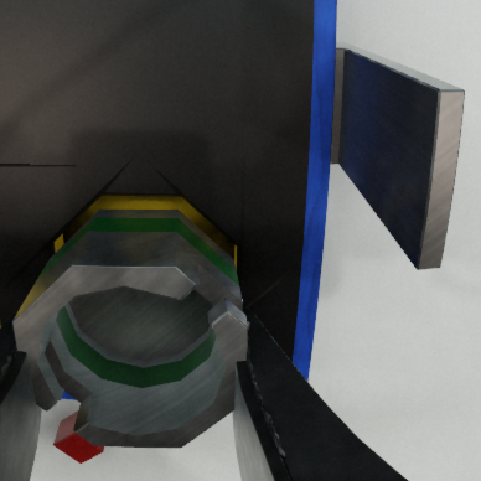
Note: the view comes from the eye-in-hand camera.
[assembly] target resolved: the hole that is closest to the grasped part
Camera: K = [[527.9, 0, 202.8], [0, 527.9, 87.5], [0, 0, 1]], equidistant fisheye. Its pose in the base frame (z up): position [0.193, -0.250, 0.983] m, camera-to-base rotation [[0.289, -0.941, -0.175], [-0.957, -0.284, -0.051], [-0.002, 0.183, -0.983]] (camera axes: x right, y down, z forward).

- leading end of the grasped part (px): (142, 293)
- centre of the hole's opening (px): (143, 281)
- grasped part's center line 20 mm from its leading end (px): (134, 339)
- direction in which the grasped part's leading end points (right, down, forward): [-0.03, -0.09, 1.00]
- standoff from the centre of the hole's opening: 5.0 mm
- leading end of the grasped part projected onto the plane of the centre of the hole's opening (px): (144, 282)
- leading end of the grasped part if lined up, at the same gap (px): (141, 292)
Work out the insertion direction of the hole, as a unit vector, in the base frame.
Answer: [0.00, 0.00, -1.00]
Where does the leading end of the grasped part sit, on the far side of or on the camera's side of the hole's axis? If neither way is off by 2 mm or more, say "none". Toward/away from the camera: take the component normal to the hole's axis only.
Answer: none
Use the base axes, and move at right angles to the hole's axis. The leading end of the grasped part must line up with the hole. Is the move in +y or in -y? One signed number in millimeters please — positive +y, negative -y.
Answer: 0.3
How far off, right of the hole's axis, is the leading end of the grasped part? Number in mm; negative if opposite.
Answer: 0.3
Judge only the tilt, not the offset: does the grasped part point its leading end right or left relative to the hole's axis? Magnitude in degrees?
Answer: 1 degree left
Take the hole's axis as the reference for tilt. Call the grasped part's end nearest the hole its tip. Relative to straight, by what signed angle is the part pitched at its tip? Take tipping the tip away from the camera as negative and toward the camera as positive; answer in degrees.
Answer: -5°
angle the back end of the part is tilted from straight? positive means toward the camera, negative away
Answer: +5°
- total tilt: 6 degrees
